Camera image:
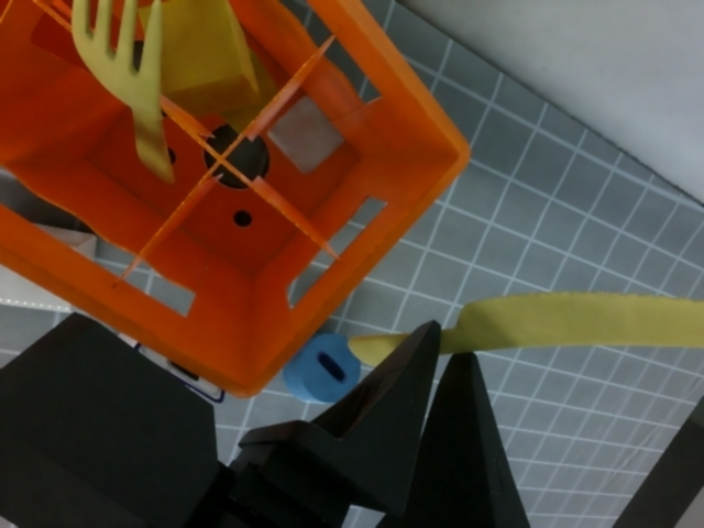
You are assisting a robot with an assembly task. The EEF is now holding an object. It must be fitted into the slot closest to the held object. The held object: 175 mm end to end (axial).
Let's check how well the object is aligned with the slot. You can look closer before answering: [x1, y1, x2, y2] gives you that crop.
[270, 290, 420, 440]
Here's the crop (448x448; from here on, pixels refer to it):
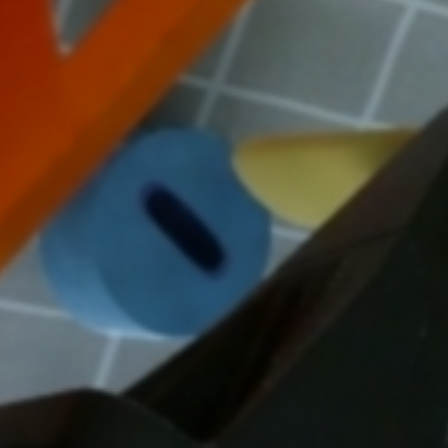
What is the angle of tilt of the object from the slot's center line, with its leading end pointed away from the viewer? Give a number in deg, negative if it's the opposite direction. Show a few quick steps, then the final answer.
If it were straight, the object would be seen about 30° from end-on
It's seen about 27° from end-on
Its tail end leans 30 - 27 = 3° toward the viewer, so its leading end points away from the viewer
Final answer: 3
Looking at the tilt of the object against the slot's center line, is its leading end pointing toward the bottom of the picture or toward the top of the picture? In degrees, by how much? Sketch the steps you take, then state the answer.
Leading end at (254, 185)
30 mm back along its center line: (326, 175)
If it were straight, that would be at (334, 170)
The difference has a component of 4.3 px toward the bottom of the picture
At about 5.65 px/mm, that's 4.3 / 5.65 = 0.8 mm
Its tail end leans asin(0.8 / 30) = 2° that way, so its leading end points toward the top of the picture
Final answer: Up, 2 degrees
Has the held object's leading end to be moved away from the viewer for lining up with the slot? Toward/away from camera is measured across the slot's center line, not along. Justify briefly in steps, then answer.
Leading end at (254, 185), slot at (185, 229)
Gap along the axis ≈ 30.2 mm
Pushed straight in, it lands at (189, 197)
Its miss has a component of 8.5 px away from the viewer
Scale that way ≈ 3.9 px/mm
Offset = 8.5 / 3.9 = 2.2 mm
Final answer: No
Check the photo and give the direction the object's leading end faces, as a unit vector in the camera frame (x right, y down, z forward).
[-0.44, 0.28, 0.86]
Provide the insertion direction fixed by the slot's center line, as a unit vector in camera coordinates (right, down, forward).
[-0.49, 0.30, 0.82]
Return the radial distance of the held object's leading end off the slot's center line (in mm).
7.1 mm
